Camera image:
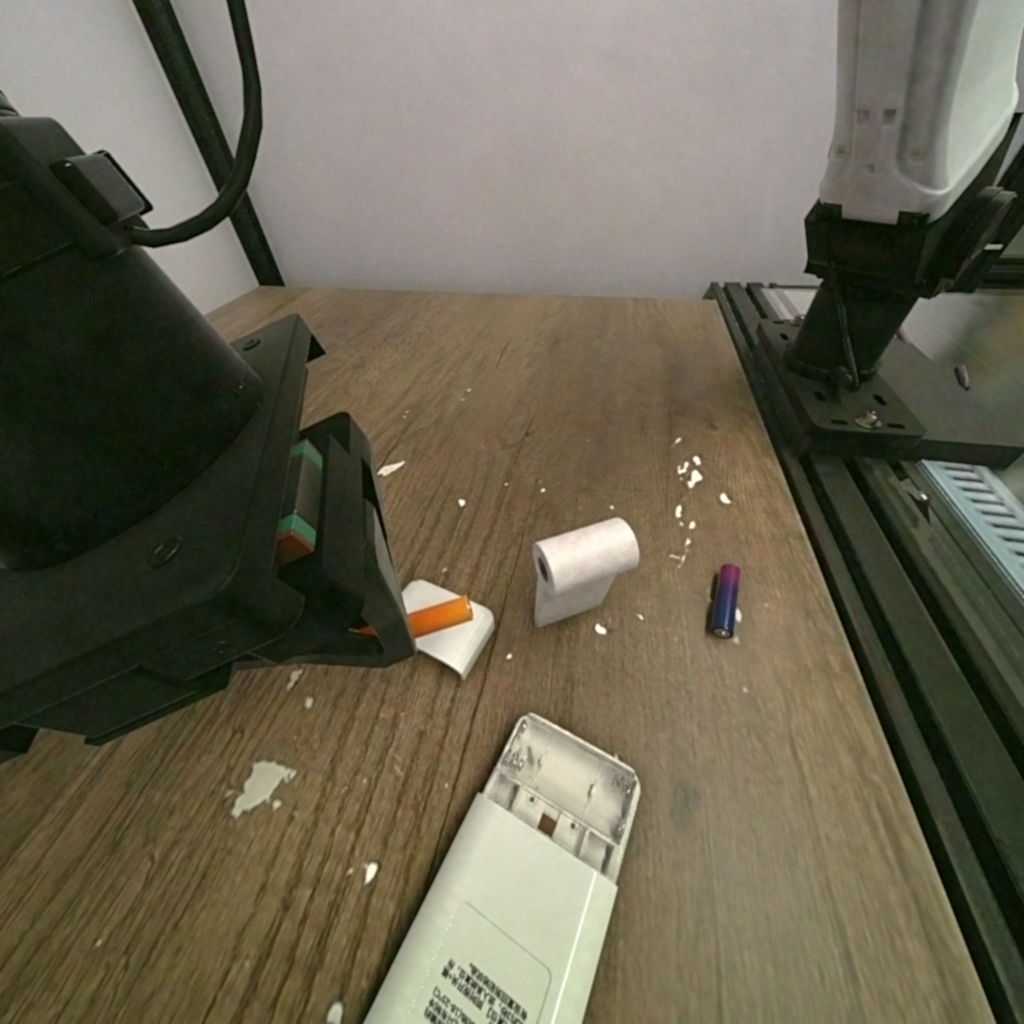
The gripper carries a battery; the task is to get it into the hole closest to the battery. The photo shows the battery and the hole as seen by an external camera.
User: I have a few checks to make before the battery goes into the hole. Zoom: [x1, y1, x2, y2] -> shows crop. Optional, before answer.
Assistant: [380, 500, 600, 720]
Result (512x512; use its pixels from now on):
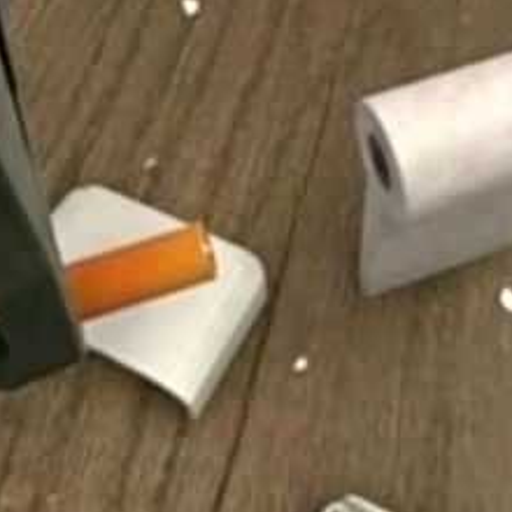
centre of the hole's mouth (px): (379, 162)
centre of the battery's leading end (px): (211, 249)
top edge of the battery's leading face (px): (202, 220)
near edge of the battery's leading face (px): (209, 250)
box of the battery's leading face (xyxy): [202, 220, 219, 278]
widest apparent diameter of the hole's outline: 62 px
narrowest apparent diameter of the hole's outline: 15 px
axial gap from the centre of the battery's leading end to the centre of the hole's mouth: 32 mm
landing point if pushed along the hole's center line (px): (384, 191)
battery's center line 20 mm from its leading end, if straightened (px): (96, 288)
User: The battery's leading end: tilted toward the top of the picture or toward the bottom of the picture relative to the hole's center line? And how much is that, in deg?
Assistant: down, 1°
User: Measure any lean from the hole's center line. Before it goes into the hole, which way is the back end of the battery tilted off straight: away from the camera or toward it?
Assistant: The back end is tilted 6° away from the camera.
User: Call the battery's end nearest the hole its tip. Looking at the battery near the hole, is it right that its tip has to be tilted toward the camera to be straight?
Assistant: No
